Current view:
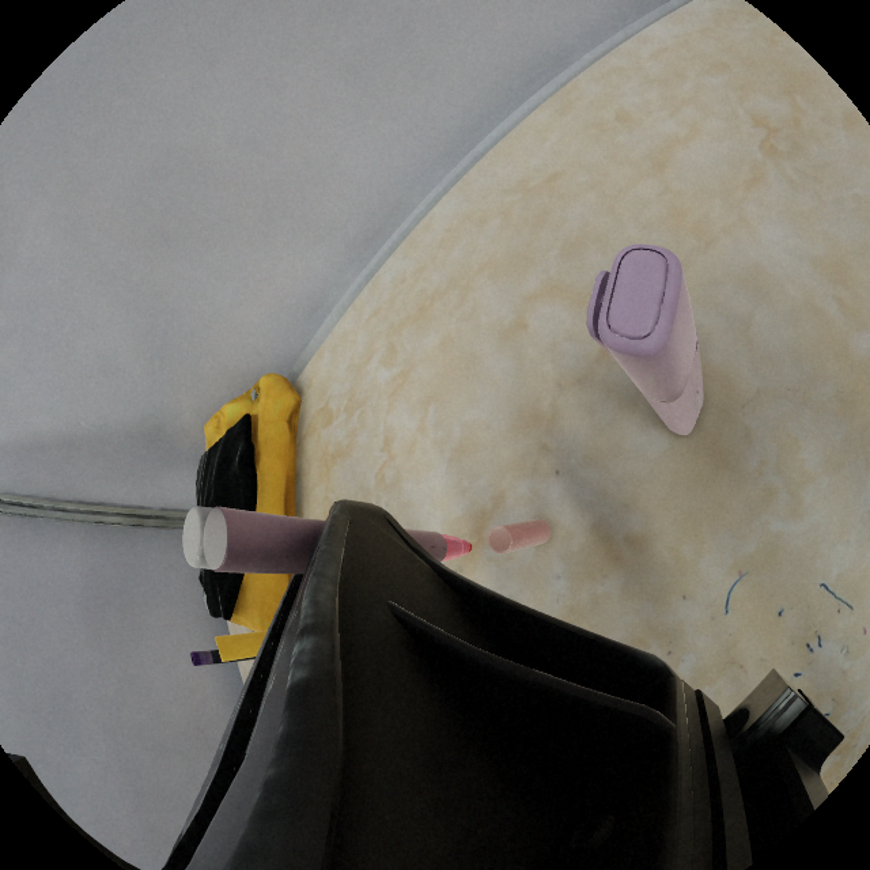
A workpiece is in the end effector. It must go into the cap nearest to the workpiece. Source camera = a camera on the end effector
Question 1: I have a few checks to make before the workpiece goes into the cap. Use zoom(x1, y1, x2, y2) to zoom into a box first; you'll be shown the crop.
zoom(400, 480, 540, 620)
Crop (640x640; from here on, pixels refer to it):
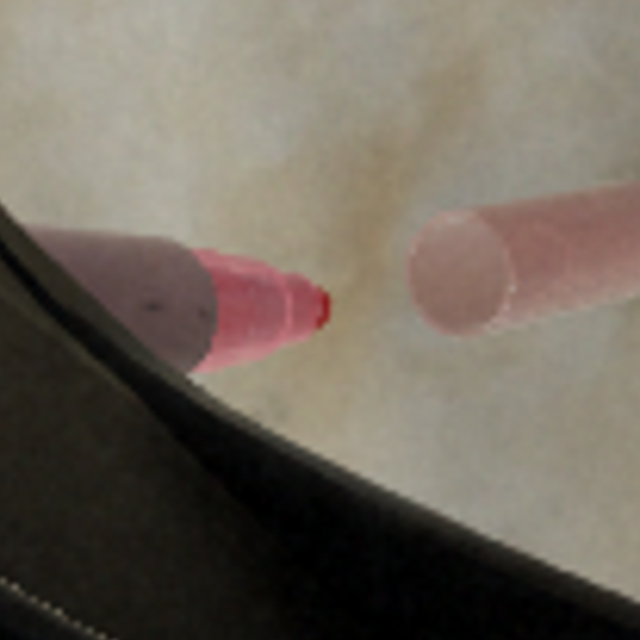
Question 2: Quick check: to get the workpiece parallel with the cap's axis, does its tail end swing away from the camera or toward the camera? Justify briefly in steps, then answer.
Leading end at [320, 307]
30 mm back along its center line: [123, 313]
If it were straight, that would be at [68, 352]
The difference has a component of 55.1 px toward the camera
At about 10.1 px/mm, that's 55.1 / 10.1 = 5.5 mm
Its tail end leans asin(5.5 / 30) = 11° that way, so its leading end points away from the camera
So: Away
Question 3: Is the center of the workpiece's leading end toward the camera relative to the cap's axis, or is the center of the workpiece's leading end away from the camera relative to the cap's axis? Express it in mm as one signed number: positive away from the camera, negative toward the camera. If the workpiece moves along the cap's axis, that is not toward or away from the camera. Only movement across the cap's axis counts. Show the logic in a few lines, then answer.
Leading end at [320, 307], cap at [457, 274]
Gap along the axis ≈ 23.0 mm
Pushed straight in, it lands at [464, 278]
Its miss has a component of 5.6 px toward the camera
Scale that way ≈ 8.84 px/mm
Offset = 5.6 / 8.84 = 0.6 mm
So: -0.6
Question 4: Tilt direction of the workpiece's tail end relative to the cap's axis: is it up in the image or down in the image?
Up
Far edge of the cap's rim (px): [411, 284]
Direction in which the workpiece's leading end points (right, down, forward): [0.54, 0.24, 0.81]
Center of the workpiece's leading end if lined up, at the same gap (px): [313, 303]
